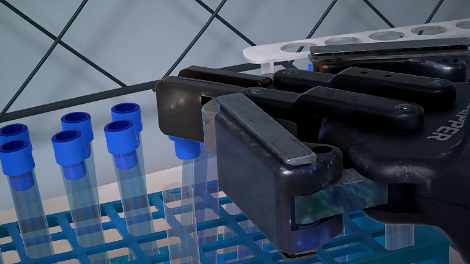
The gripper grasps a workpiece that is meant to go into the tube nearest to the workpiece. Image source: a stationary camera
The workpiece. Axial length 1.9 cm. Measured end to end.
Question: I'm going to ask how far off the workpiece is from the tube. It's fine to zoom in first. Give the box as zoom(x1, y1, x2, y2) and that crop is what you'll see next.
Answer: zoom(150, 100, 250, 200)
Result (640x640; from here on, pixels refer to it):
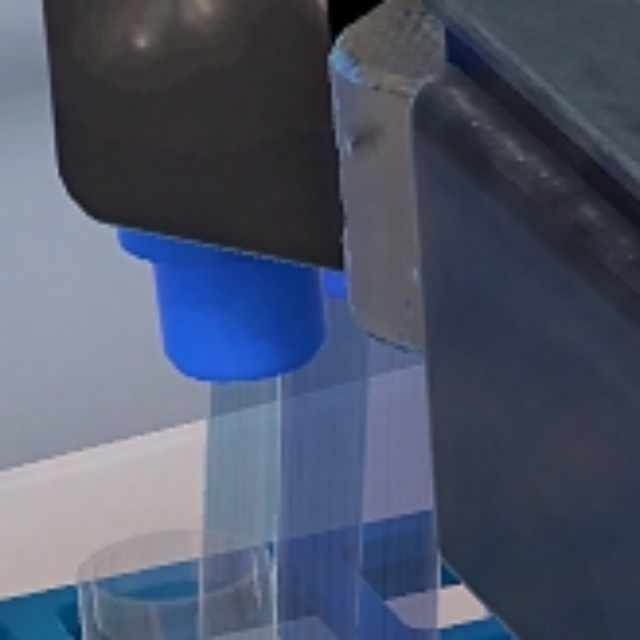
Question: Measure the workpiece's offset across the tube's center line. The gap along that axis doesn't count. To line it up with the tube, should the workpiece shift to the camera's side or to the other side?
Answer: the camera's side
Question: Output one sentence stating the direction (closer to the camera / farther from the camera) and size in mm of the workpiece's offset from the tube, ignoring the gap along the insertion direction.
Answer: The workpiece is 1.2 mm farther from the camera.
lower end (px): (248, 354)
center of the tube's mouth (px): (173, 567)
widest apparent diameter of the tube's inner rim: 166 px
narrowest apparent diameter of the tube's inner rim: 64 px
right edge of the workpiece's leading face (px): (331, 344)
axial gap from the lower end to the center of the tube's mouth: 12.6 mm
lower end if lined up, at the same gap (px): (153, 371)
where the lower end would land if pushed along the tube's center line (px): (267, 550)
